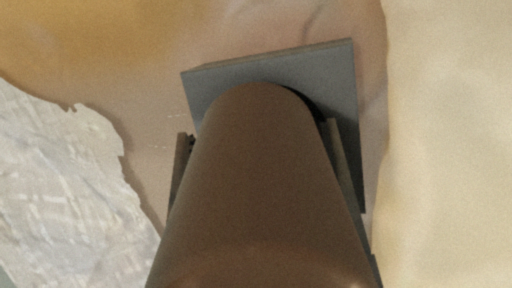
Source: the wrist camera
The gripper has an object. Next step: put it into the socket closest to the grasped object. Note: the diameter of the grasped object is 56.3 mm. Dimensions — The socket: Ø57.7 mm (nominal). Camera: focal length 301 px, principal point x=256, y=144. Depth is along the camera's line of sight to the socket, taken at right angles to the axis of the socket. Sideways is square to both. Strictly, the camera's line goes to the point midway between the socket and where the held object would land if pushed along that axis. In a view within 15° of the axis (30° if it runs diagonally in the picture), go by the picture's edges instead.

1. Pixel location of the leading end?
x=258, y=138
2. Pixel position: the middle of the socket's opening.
x=271, y=140
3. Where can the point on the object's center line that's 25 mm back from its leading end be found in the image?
x=258, y=161
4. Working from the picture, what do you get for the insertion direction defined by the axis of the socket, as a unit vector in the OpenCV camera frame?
[0.26, -0.39, 0.89]
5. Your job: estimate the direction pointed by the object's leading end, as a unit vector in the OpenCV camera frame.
[0.00, -0.40, 0.92]
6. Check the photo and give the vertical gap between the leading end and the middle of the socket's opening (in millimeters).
6.7
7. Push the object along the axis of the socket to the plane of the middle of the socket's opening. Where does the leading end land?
x=261, y=133
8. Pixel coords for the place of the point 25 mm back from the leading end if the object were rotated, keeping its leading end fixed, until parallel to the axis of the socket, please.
x=243, y=160
